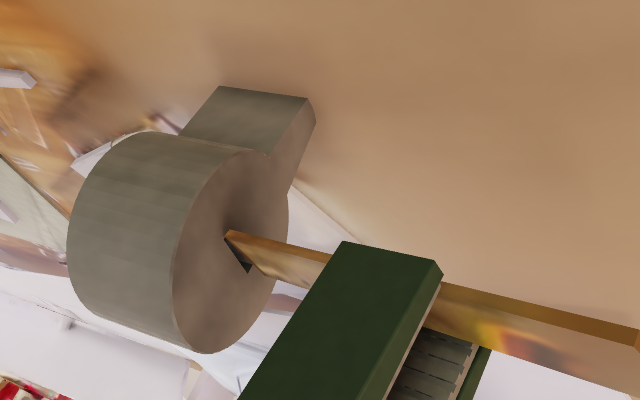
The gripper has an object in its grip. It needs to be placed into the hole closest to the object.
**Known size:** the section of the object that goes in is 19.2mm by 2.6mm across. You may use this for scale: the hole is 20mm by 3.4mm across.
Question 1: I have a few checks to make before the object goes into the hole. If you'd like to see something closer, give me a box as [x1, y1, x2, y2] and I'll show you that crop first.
[120, 130, 330, 340]
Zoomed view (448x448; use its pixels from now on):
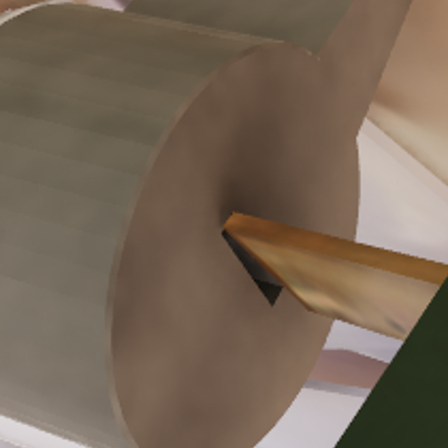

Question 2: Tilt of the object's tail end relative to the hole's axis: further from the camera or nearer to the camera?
nearer

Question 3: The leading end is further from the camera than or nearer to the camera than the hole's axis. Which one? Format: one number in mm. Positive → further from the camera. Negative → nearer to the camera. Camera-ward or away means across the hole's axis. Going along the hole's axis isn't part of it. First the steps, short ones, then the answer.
Leading end at (269,261), hole at (253,261)
Gap along the axis ≈ 4.5 mm
Pushed straight in, it lands at (240,253)
Its miss has a component of 14.6 px nearer to the camera
Scale that way ≈ 3.83 px/mm
Offset = 14.6 / 3.83 = 3.8 mm
Final answer: -3.8

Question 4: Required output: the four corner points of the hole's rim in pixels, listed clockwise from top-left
(232,211), (283,286), (272,307), (220,233)

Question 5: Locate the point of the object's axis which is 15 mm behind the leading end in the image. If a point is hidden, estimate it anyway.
(346,284)

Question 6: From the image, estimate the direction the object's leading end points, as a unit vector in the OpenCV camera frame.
[-0.72, -0.12, 0.69]

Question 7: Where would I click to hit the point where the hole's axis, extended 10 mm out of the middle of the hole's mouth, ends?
(317,278)

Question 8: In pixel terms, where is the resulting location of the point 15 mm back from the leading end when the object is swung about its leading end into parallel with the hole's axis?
(369,289)
